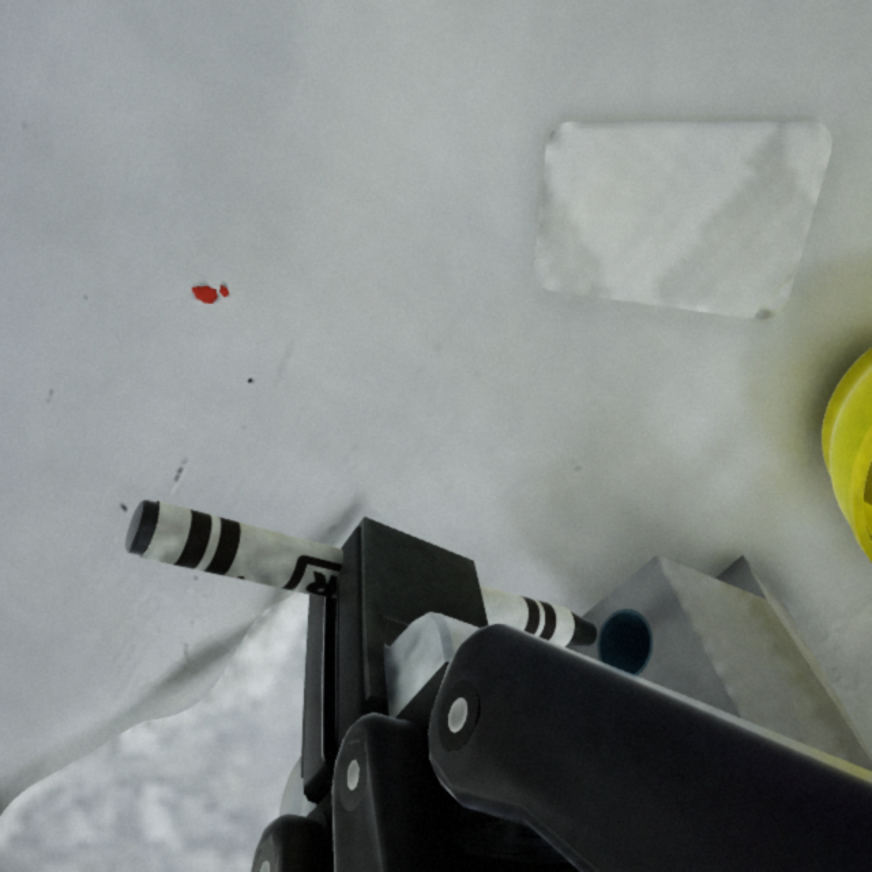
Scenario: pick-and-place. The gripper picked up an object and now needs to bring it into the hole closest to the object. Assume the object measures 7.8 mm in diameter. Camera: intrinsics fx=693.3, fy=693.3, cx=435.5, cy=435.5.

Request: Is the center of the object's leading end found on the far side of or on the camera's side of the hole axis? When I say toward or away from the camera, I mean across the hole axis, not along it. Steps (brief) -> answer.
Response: Leading end at (590, 634), hole at (624, 643)
Gap along the axis ≈ 6.1 mm
Pushed straight in, it lands at (611, 640)
Its miss has a component of 13.3 px away from the camera
Scale that way ≈ 3.95 px/mm
Offset = 13.3 / 3.95 = 3.4 mm
Final answer: far side
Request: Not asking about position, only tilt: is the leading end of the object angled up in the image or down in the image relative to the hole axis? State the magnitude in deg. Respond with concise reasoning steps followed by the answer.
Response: Leading end at (590, 634)
50 mm back along its center line: (377, 583)
If it were straight, that would be at (380, 573)
The difference has a component of 10.9 px down in the image
At about 6.32 px/mm, that's 10.9 / 6.32 = 1.7 mm
Its rear end leans asin(1.7 / 50) = 2° that way, so its leading end points up in the image
Final answer: up, 2°
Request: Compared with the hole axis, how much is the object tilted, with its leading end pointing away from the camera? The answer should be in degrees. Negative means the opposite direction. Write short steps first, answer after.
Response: If it were straight, the object would be seen about 43° from end-on
It's seen about 43° from end-on
Its rear end leans 43 - 43 = 0°
Final answer: 0
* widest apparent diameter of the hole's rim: 65 px
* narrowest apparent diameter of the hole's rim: 50 px
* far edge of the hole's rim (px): (600, 637)
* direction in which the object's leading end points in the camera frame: [0.80, 0.31, 0.51]
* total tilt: 2°
